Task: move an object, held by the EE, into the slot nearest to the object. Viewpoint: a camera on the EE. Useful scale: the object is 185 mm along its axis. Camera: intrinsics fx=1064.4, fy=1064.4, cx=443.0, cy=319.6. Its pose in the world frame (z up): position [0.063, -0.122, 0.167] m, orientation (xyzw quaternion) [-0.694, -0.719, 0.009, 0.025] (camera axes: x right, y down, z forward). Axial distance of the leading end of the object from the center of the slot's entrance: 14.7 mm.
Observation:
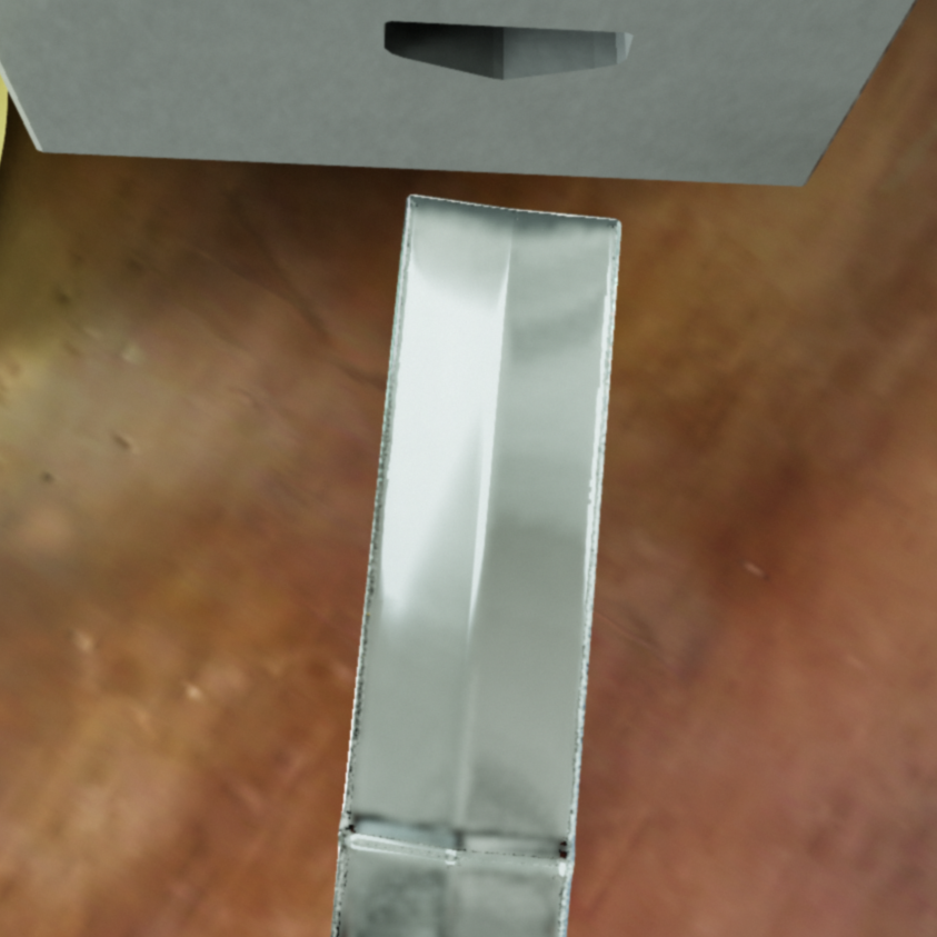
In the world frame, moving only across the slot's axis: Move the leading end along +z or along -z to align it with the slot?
+z

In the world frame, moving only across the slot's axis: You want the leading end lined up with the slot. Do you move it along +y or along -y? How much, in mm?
1 mm -y

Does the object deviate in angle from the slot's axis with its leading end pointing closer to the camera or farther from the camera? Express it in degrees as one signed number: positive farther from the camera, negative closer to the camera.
9.8

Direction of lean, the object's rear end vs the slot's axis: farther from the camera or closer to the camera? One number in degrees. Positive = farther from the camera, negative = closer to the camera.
-9.8

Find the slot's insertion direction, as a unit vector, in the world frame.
[-0.91, 0.00, -0.42]

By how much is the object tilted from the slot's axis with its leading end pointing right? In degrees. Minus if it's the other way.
4.0

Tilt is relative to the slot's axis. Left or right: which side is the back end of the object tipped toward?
Left

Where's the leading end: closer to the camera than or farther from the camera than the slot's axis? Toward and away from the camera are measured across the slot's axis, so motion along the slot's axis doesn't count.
Farther

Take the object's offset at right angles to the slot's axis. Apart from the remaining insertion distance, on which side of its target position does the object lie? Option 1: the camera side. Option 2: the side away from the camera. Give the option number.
2

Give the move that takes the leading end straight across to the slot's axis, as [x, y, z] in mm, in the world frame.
[-1.1, -0.8, 2.5]
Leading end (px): [512, 209]
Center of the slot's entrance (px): [505, 54]
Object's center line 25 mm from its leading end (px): [491, 465]
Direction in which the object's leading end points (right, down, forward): [0.10, -0.79, 0.60]
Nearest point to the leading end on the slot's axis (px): [506, 190]
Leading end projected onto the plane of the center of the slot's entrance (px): [511, 74]
